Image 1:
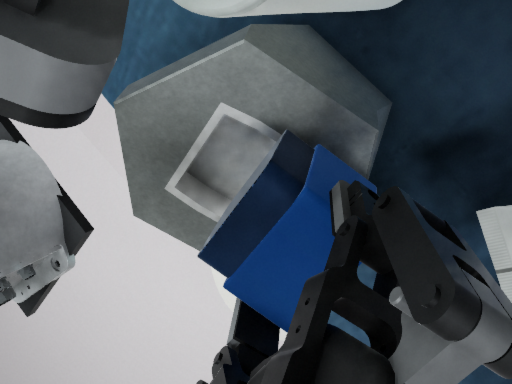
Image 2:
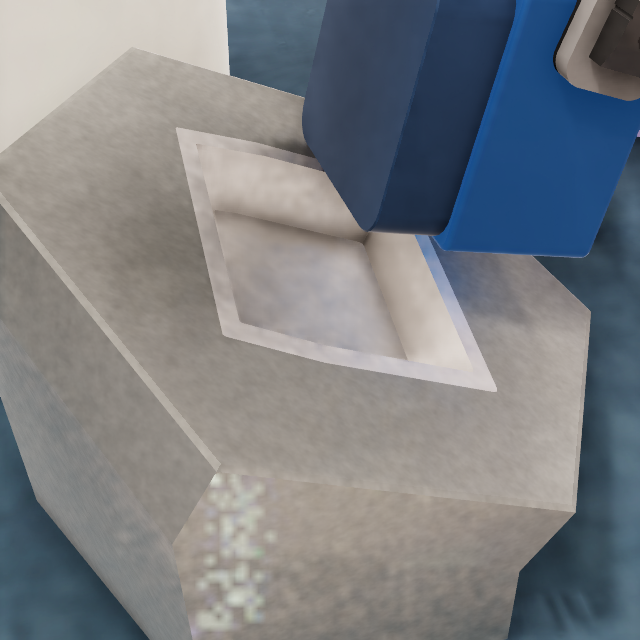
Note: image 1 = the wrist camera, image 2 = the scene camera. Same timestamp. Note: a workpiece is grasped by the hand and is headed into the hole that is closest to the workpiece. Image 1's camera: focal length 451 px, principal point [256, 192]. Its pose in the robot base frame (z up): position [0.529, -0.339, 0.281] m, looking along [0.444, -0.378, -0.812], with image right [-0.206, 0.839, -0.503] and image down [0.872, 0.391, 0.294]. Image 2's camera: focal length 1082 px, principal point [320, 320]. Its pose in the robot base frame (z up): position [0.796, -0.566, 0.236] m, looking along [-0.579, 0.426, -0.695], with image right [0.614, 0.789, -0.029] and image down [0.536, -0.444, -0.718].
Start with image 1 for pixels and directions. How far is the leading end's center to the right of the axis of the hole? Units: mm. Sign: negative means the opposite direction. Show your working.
Leading end at [297, 197], hole at [241, 179]
Gap along the axis ≈ 12.0 mm
Pushed straight in, it lands at [299, 184]
Its miss has a component of 58.4 px to the right
Scale that way ≈ 1.73 px/mm
Offset = 58.4 / 1.73 = 33.8 mm
Answer: 33.8
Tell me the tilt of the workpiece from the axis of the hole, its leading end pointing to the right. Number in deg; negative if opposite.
6
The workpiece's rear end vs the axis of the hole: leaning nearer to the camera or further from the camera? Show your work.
If it were straight, the workpiece would be seen about 39° from end-on
It's seen about 25° from end-on
Its rear end leans 39 - 25 = 14° nearer to the camera, so its leading end points further from the camera
Answer: Nearer
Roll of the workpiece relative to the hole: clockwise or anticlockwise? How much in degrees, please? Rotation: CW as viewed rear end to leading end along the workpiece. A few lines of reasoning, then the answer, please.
Across its leading end, its midline runs from [256, 167] to [338, 227]
Matched to the hole, that would run from [257, 167] to [338, 227]
So it's rolled about 0°
Answer: 0°
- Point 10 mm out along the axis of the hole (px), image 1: [237, 189]
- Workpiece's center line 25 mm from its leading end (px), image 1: [291, 217]
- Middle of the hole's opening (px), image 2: [329, 250]
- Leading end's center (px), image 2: [432, 191]
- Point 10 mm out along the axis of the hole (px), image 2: [348, 218]
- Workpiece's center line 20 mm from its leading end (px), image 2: [455, 118]
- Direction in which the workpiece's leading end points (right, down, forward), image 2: [-0.22, 0.83, 0.52]
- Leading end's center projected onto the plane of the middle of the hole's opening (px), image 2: [410, 227]
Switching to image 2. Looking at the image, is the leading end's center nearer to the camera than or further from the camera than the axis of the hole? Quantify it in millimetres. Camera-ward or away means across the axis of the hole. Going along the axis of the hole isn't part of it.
31.1 mm further
